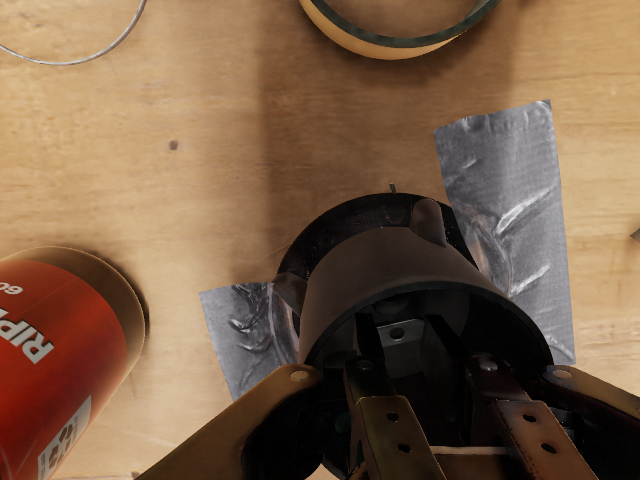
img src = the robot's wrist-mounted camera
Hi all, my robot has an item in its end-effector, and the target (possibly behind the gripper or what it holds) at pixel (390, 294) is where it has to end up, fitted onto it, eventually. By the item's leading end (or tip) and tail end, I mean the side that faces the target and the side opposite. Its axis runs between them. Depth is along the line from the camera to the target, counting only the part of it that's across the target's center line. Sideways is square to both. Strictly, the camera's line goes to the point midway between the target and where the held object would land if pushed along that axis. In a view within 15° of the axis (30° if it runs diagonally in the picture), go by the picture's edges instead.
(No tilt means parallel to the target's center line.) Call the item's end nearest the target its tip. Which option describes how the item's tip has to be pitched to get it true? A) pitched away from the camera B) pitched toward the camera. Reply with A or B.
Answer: A
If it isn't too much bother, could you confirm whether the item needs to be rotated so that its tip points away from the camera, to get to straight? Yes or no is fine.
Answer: Yes
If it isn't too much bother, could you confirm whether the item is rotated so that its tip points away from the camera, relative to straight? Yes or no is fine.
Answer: No
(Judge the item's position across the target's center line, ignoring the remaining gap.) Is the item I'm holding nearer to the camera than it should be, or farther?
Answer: It's farther than it should be.
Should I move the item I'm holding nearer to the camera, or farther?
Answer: I should move it nearer.
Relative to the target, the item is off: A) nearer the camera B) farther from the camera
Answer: B
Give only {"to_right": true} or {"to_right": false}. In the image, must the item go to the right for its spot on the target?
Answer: {"to_right": true}
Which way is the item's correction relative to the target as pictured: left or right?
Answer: Right
